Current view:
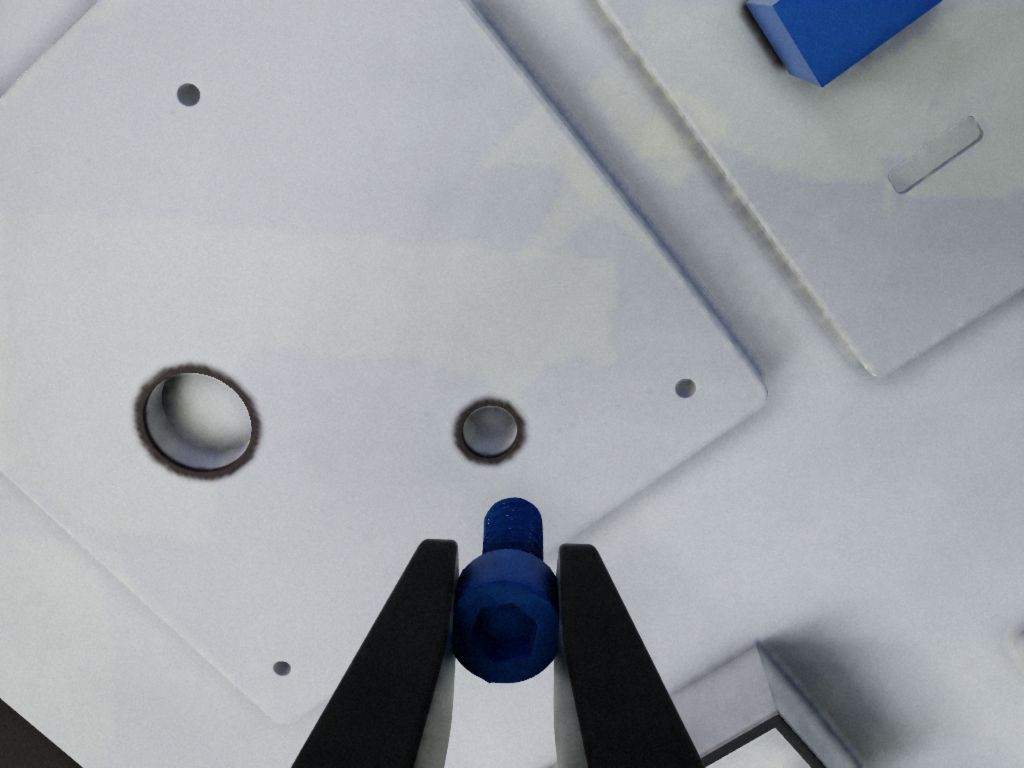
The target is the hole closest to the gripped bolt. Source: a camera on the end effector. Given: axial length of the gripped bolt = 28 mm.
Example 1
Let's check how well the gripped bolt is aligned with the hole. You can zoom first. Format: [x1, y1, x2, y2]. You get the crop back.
[370, 310, 800, 740]
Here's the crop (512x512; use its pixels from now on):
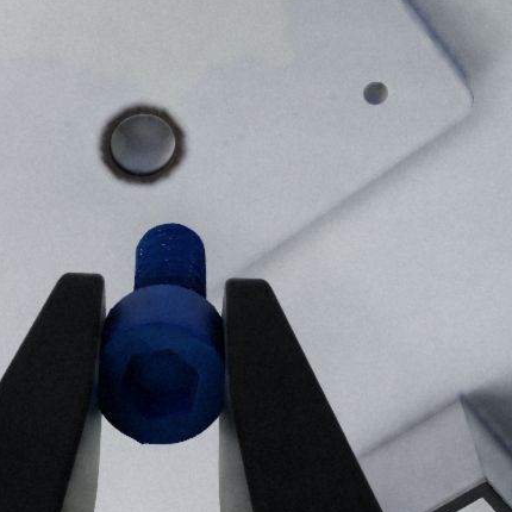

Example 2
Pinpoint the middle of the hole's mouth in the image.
(142, 145)

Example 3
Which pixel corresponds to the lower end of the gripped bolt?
(170, 253)

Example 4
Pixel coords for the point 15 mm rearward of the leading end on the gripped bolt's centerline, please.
(166, 316)

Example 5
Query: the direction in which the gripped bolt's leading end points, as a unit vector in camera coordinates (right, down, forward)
[0.03, -0.29, 0.96]

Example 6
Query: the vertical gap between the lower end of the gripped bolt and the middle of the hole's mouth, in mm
33.4

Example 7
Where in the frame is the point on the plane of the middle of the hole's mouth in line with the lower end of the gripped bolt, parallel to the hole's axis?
(179, 131)

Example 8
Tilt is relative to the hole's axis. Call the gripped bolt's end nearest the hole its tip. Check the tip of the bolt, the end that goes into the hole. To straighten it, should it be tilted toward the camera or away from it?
Toward the camera

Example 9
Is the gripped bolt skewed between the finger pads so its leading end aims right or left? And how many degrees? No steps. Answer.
1° right

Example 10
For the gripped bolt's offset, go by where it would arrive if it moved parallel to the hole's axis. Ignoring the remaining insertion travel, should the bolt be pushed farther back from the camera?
Yes.

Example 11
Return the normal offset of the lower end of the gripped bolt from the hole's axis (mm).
5.6
